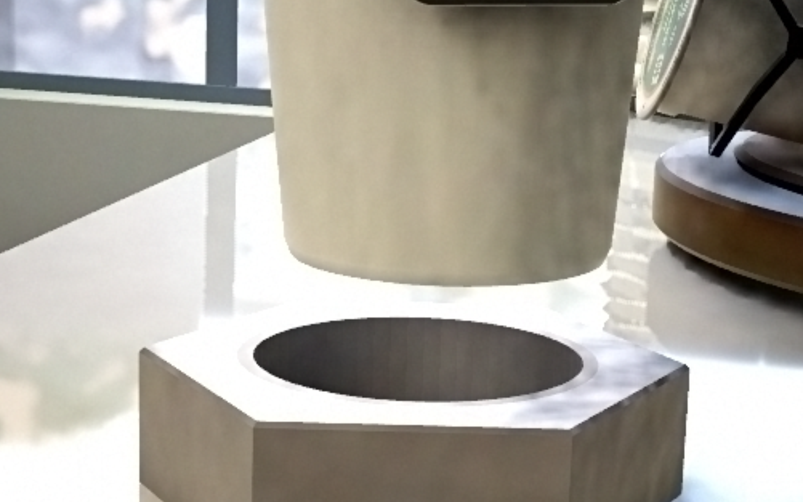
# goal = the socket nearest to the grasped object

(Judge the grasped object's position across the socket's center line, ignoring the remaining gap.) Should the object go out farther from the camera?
Yes
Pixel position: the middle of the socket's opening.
[420, 355]
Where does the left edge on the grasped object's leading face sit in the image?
[285, 251]
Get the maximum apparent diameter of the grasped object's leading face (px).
322 px
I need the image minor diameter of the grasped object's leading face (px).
65 px
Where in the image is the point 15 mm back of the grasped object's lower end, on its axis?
[452, 123]
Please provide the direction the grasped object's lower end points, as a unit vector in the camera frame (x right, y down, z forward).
[-0.05, 0.98, 0.21]
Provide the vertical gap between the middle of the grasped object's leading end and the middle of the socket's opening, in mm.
15 mm
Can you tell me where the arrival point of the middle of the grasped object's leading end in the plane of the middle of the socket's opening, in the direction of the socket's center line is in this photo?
[443, 381]
